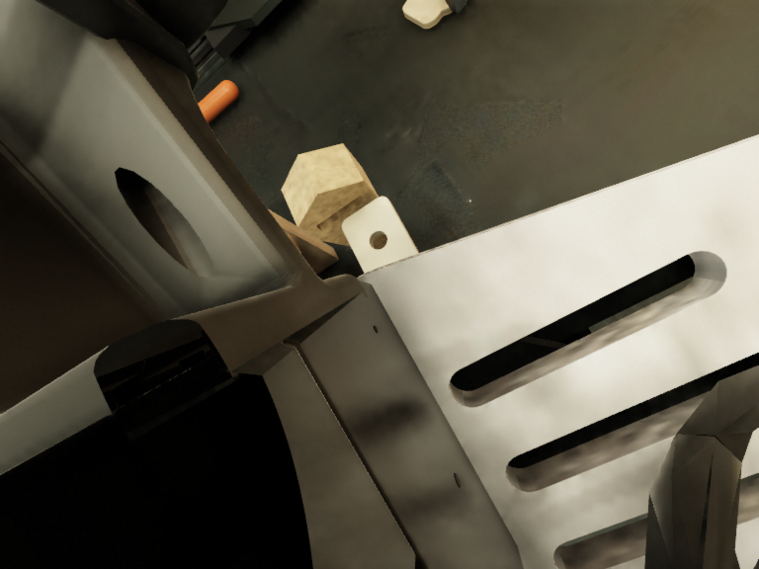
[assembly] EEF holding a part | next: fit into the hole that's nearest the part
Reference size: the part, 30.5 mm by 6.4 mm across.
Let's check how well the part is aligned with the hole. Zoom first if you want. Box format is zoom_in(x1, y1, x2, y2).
zoom_in(280, 140, 410, 270)
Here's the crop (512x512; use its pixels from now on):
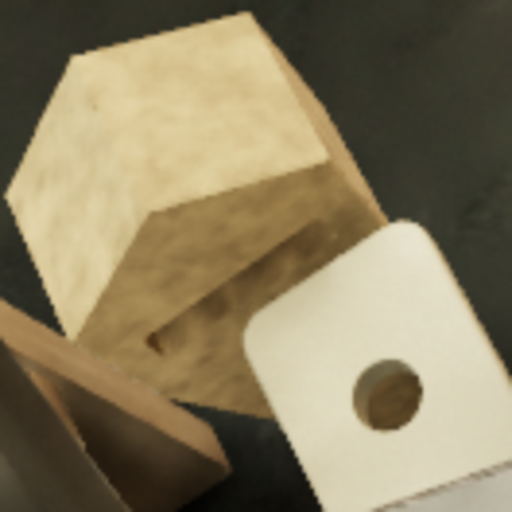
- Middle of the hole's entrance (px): (239, 289)
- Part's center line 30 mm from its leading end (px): (421, 451)
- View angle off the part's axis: 62°
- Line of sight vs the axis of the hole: 56°
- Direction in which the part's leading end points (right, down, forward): [-0.44, -0.86, 0.27]
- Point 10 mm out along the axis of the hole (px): (267, 344)
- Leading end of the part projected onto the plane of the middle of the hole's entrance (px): (314, 247)
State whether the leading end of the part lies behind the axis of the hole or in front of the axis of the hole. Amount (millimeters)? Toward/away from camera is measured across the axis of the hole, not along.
In front, 0.5 mm
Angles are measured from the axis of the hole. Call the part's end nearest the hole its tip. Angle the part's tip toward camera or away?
away
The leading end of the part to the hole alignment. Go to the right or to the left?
Left
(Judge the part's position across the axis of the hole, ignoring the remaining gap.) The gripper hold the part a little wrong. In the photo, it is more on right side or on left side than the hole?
Right side
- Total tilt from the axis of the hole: 4°
